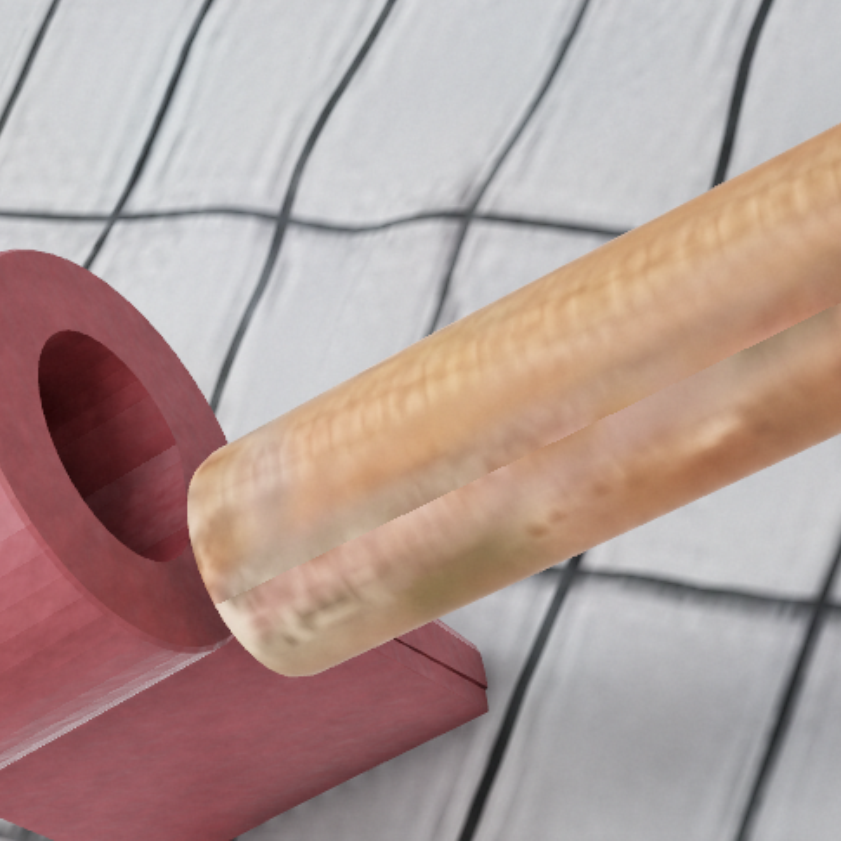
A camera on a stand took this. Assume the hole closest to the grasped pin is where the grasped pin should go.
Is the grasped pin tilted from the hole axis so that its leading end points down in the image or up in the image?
Up

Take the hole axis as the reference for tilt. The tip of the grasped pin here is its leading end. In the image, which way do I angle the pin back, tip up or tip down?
Tip down

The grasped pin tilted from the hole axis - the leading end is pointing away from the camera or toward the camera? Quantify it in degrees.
1° away

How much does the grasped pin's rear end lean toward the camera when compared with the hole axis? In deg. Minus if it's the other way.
1

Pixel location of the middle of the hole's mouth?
(116, 445)

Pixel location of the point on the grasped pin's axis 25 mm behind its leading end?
(441, 475)

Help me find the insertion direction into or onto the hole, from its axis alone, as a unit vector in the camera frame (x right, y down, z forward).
[-0.77, 0.47, 0.43]

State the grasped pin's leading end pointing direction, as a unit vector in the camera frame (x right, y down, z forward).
[-0.79, 0.42, 0.45]

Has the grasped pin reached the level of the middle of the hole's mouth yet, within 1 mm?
No

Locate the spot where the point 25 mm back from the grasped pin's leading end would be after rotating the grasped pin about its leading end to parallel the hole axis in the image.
(437, 465)

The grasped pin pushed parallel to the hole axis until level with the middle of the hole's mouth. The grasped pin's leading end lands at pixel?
(190, 603)

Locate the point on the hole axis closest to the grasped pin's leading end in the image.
(175, 410)
